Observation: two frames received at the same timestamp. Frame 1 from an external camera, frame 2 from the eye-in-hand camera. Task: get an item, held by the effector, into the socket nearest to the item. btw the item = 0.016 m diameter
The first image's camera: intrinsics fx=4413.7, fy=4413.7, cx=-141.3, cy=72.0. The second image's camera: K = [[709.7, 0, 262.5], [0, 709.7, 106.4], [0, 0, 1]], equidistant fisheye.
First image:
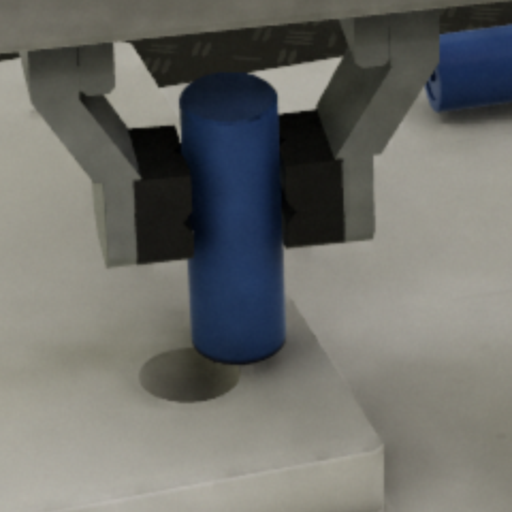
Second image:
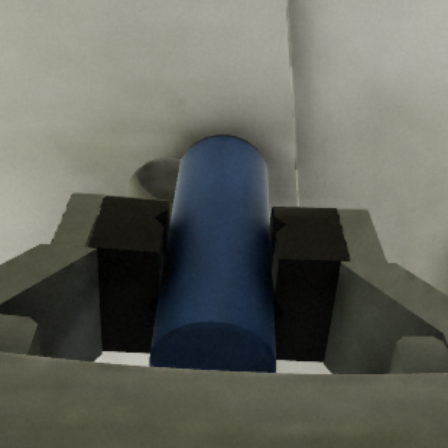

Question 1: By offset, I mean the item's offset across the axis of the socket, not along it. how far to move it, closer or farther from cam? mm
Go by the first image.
closer, 8.2 mm
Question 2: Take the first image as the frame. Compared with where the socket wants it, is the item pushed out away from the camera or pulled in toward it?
Pushed out
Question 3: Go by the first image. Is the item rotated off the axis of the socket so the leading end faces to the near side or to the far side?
Far side
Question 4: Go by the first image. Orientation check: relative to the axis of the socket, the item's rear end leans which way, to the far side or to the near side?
Near side
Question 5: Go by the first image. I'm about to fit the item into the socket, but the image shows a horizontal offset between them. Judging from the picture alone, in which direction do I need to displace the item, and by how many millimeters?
Left, 8.5 mm.
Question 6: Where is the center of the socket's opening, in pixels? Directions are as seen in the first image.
(189, 374)
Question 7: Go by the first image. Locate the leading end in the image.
(238, 339)
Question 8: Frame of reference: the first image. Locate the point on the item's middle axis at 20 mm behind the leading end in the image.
(234, 241)
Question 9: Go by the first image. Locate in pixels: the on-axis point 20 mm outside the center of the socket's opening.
(185, 271)
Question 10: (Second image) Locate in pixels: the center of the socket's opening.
(170, 198)
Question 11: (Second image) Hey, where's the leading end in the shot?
(223, 172)
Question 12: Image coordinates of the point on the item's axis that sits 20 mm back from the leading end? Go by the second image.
(219, 237)
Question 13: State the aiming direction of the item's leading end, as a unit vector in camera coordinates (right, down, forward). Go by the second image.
[-0.02, -0.43, 0.90]
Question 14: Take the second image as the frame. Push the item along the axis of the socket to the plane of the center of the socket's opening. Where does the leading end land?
(223, 168)
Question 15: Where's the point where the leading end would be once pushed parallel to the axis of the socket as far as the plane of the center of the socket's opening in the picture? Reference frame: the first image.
(239, 346)
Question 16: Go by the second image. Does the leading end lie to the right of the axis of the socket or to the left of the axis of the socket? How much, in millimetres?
9.3 mm right
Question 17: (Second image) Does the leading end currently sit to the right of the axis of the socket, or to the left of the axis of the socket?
Right
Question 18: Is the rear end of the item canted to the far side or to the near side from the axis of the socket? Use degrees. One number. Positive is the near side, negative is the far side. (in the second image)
-3.8
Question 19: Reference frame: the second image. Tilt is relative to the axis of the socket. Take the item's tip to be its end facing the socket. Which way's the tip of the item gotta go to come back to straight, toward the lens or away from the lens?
Away
